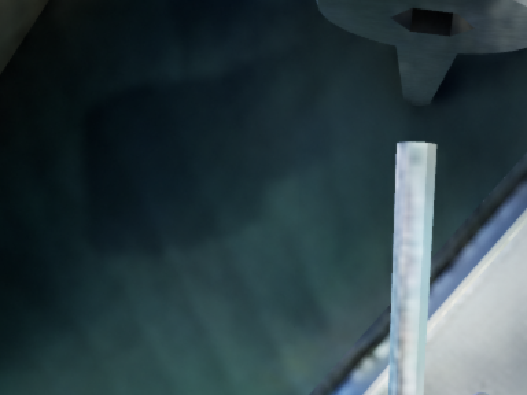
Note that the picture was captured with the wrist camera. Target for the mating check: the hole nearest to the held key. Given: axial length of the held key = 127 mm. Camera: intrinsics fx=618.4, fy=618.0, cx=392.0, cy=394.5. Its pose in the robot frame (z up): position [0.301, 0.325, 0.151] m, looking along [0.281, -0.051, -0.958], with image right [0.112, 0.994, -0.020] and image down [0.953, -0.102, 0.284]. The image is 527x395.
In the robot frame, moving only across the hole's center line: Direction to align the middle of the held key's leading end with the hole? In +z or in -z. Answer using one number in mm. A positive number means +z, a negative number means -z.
0

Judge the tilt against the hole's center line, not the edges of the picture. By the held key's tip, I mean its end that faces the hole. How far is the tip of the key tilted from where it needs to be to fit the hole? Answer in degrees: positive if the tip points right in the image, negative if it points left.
-4°

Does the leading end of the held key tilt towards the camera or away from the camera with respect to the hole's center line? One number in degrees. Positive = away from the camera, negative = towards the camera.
-2

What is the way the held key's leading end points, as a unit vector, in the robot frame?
[-0.99, 0.15, 0.03]
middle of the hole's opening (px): (432, 23)
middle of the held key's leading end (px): (416, 143)
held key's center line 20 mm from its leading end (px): (410, 286)
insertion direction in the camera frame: [0.11, -0.95, -0.28]
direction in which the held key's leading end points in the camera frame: [0.04, -0.95, -0.32]
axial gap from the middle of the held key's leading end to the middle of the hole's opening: 15 mm
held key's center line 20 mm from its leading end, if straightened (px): (400, 286)
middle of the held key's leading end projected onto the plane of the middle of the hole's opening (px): (430, 23)
